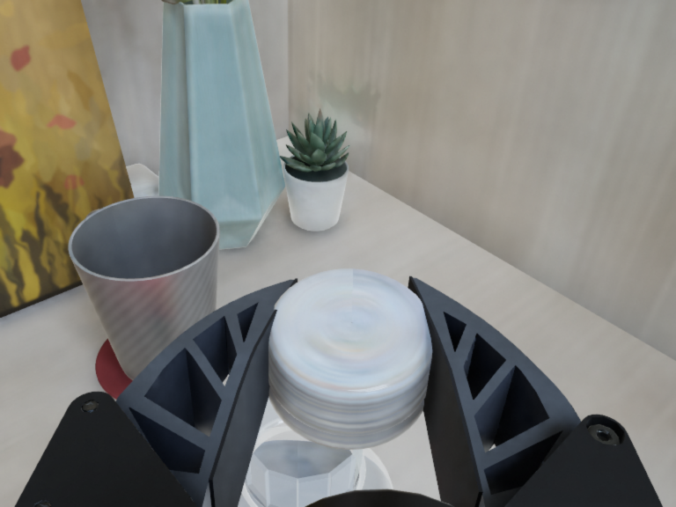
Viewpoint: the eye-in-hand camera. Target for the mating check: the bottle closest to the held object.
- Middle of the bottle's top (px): (302, 427)
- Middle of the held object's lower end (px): (347, 377)
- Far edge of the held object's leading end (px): (347, 316)
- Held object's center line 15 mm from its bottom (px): (350, 338)
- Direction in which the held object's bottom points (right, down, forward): [-0.04, 0.74, 0.67]
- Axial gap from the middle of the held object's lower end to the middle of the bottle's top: 27.0 mm
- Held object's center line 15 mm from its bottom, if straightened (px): (350, 335)
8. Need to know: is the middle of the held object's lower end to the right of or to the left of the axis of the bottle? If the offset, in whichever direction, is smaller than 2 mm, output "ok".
Right
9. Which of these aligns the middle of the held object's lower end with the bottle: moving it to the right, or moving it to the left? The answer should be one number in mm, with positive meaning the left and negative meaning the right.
11.5
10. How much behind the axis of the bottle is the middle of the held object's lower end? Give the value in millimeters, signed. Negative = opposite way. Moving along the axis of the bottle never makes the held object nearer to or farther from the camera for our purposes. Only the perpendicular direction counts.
-4.6
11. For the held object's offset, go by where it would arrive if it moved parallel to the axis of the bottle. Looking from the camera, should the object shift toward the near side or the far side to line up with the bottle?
Far side
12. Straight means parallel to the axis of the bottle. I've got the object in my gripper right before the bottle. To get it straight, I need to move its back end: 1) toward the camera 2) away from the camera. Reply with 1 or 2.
2
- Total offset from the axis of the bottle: 12.4 mm
